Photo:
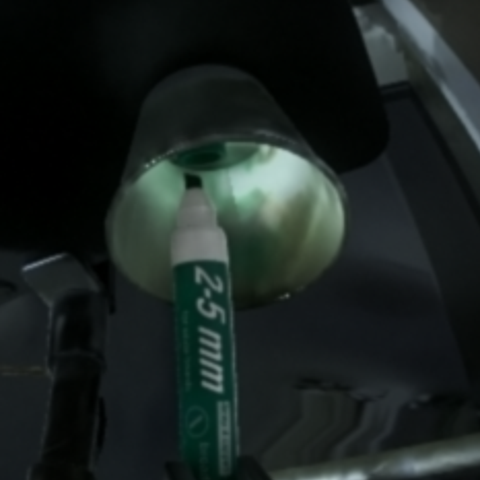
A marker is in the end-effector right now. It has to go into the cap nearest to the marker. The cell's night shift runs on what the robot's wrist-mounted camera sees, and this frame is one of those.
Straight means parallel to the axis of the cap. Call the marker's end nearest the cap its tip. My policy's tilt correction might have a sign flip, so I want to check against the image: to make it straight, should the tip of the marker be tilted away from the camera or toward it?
The tip should be tilted toward the camera.

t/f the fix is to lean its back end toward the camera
false

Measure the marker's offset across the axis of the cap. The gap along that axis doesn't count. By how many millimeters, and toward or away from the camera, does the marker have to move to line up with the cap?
4 mm away from the camera.

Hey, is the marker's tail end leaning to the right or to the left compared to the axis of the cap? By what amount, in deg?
Left, 4 deg

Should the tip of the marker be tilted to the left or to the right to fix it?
The tip should be tilted to the left.

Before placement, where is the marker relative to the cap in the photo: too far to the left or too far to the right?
It's too far to the left.

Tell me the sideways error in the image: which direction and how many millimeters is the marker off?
Left, 4 mm

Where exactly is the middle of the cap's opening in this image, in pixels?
(202, 158)

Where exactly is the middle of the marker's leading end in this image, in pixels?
(190, 173)

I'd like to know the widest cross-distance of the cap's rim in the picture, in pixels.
39 px

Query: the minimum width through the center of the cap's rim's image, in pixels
12 px

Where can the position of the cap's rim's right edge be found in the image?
(221, 156)

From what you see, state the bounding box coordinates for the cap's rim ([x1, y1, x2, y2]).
[183, 152, 221, 165]

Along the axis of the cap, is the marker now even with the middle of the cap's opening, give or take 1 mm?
No

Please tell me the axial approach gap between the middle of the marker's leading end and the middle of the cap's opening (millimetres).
6 mm

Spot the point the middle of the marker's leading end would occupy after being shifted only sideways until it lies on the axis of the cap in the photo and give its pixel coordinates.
(205, 175)

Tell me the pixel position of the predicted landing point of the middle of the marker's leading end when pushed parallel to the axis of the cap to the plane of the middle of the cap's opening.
(187, 157)
